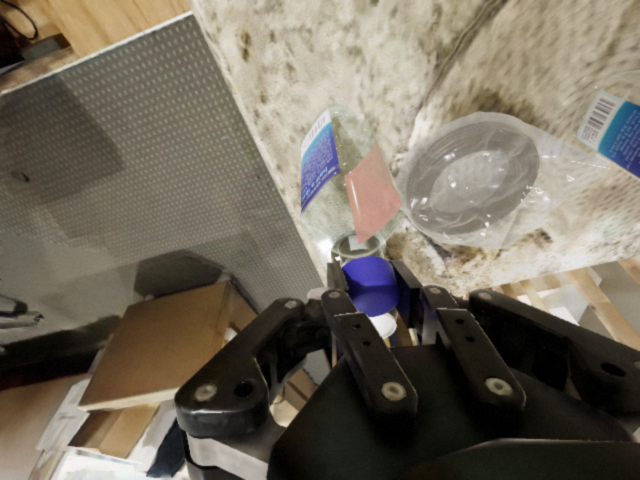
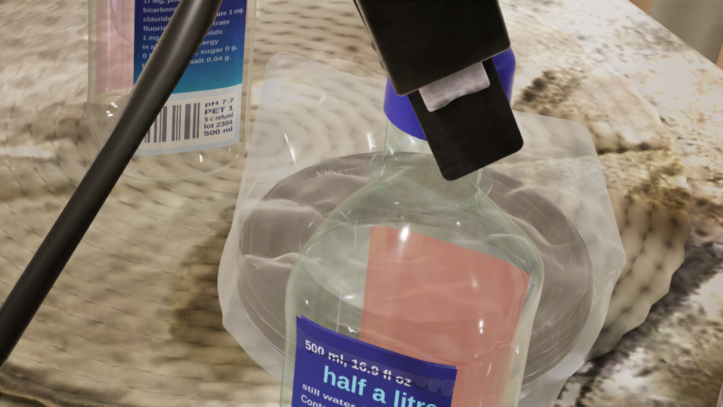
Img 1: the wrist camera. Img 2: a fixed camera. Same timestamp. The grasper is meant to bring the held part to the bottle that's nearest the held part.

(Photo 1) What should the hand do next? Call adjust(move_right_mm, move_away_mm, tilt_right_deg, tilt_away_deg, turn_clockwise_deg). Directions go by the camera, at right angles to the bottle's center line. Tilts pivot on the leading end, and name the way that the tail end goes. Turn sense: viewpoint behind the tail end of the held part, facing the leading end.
adjust(-0.2, -2.1, 0, -1, 0)
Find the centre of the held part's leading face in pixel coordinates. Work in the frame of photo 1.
(365, 274)
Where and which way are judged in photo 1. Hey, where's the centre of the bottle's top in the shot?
(363, 268)
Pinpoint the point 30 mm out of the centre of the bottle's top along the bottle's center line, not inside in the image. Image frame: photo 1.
(373, 313)
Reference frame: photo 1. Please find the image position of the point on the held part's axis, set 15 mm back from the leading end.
(370, 296)
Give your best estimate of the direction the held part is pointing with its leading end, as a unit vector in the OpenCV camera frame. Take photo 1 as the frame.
[-0.06, -0.69, 0.72]
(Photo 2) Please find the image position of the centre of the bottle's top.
(437, 125)
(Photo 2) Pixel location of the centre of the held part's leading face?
(445, 112)
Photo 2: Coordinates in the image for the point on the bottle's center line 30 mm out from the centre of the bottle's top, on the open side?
(450, 20)
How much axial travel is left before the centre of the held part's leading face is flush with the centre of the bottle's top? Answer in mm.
3.3 mm
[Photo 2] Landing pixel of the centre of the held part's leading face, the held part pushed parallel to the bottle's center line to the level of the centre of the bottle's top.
(443, 124)
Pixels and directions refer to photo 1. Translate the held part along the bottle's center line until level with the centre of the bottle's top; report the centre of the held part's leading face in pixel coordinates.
(364, 270)
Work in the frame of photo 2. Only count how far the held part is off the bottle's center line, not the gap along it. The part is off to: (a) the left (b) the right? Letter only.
b
